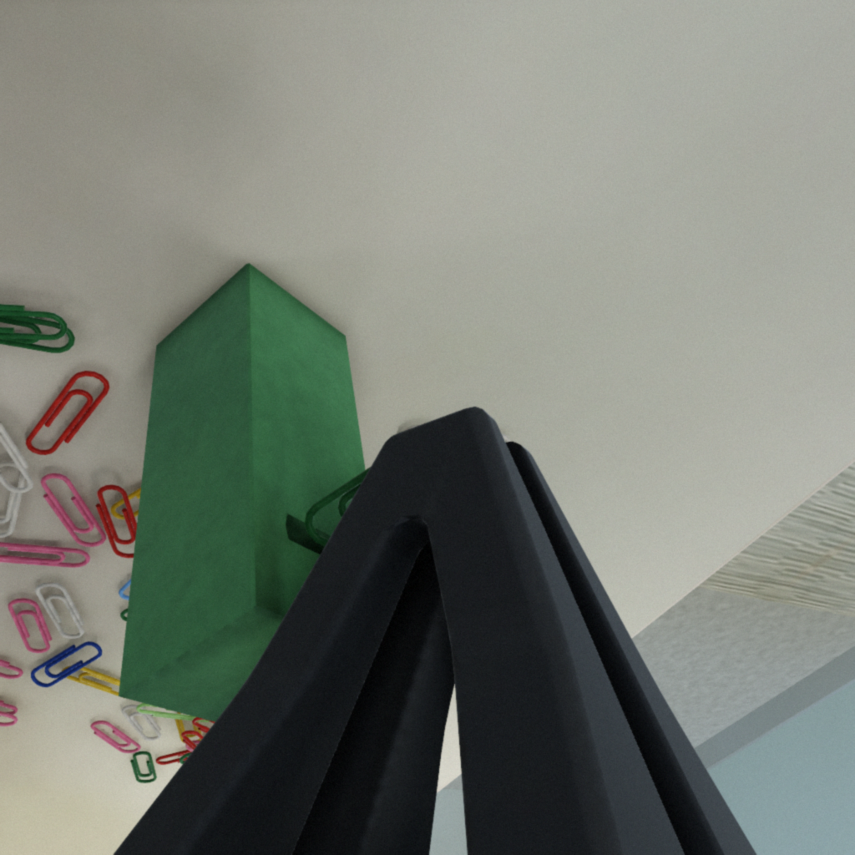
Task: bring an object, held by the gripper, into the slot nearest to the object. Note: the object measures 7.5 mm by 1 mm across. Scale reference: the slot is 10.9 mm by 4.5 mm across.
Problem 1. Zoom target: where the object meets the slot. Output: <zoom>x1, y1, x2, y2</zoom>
<zoom>210, 460, 380, 630</zoom>
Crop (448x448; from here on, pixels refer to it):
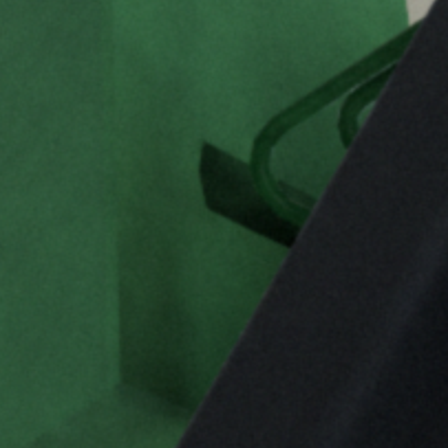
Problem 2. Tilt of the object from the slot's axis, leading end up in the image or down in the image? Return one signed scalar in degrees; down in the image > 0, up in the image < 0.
-1.2
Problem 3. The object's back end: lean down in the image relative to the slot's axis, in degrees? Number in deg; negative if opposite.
1.2
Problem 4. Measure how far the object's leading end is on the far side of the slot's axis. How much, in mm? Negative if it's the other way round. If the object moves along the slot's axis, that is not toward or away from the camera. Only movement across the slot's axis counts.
-4.0
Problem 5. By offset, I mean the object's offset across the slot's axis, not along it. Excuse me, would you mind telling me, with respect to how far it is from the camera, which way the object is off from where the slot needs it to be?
Too near the camera
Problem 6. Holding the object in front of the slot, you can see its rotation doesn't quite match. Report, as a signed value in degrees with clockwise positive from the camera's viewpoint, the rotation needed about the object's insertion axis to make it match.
-27.3 degrees
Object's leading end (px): (267, 203)
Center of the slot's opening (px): (274, 208)
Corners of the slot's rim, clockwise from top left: (196, 137), (341, 211), (348, 277), (200, 205)
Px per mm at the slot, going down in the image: 18.5
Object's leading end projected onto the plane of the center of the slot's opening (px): (233, 226)
